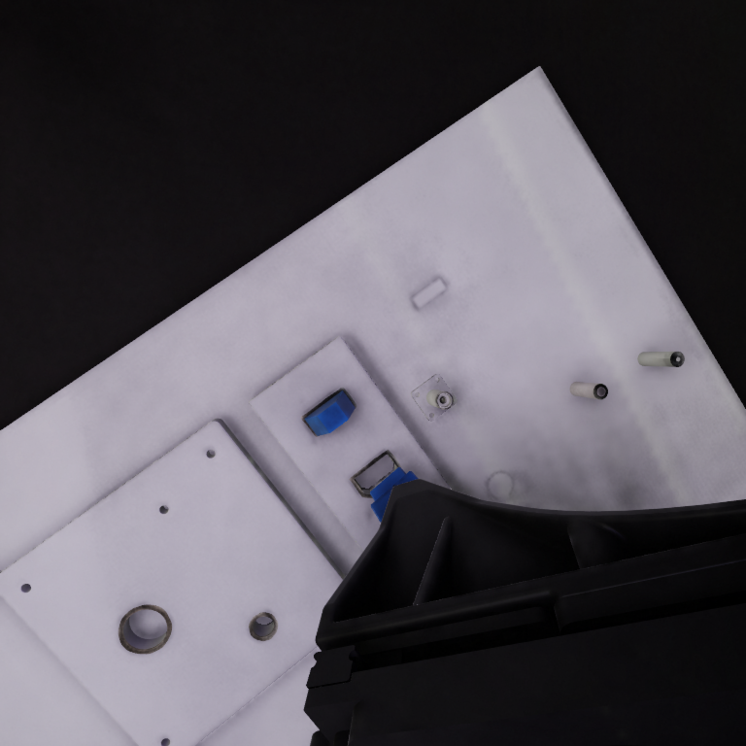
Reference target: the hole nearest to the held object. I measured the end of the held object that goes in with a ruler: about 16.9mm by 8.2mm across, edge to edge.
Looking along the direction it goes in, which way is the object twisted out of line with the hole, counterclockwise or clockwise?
It's twisted 4° counterclockwise out of line.
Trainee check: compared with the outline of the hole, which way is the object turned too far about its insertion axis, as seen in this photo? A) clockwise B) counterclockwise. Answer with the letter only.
B
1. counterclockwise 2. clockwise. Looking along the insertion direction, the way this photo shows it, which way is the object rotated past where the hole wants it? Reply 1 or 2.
1
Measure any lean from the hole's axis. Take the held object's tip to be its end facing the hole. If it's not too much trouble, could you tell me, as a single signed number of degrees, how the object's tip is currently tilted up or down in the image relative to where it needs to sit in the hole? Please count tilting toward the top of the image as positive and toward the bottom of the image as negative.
+11°
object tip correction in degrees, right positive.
8
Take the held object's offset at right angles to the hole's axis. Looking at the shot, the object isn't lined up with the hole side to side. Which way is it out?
Right
